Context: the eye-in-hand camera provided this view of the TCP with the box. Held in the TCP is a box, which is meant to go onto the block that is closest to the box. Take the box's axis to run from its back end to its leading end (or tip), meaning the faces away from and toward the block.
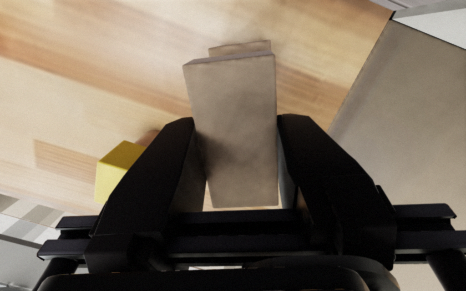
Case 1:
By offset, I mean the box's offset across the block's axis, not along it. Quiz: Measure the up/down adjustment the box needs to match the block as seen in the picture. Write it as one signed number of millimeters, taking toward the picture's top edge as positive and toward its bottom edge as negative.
+18 mm
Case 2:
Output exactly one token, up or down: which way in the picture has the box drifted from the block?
down
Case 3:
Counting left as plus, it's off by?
1 mm
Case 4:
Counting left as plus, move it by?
-1 mm
